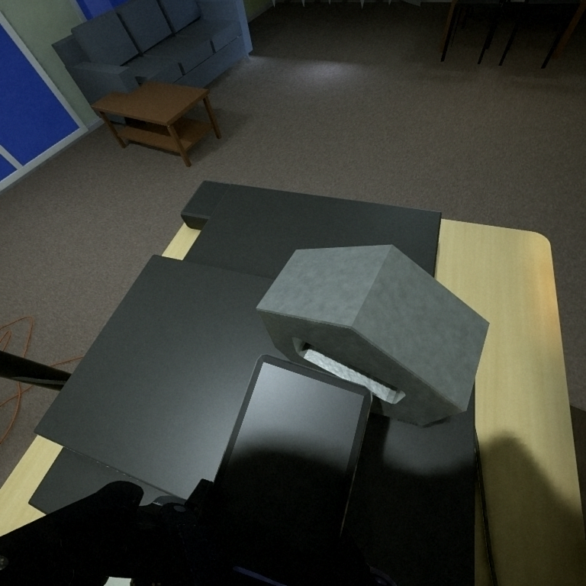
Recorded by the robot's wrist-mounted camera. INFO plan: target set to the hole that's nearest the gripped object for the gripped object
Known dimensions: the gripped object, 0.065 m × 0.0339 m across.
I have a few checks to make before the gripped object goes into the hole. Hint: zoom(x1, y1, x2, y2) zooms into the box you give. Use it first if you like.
zoom(80, 236, 430, 586)
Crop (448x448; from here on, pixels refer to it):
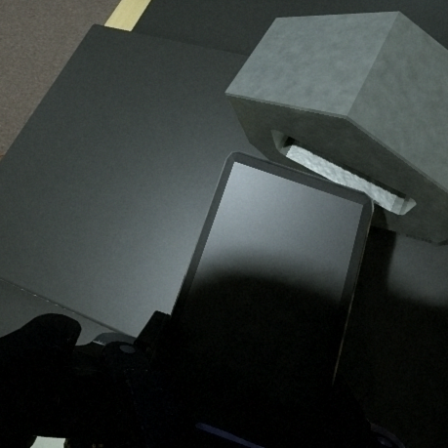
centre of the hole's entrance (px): [336, 172]
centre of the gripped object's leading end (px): [300, 172]
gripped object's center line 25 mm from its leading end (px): [284, 228]
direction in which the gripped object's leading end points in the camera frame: [0.31, -0.91, 0.27]
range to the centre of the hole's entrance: 17.1 cm
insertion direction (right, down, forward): [0.50, -0.77, 0.40]
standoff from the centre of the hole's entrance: 8 mm
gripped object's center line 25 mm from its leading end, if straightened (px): [273, 223]
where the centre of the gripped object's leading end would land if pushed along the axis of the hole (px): [308, 157]

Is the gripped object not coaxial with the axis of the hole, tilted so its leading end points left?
yes

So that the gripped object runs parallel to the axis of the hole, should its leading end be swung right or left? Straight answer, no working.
right

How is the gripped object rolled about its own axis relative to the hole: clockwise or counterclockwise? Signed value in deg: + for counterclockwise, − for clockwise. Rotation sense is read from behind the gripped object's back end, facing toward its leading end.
-6

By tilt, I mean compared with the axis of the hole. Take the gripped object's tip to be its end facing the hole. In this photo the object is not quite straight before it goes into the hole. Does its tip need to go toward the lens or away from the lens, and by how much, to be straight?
Away from the lens, 10°

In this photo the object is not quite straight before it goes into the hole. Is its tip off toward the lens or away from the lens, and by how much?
Toward the lens, 10°
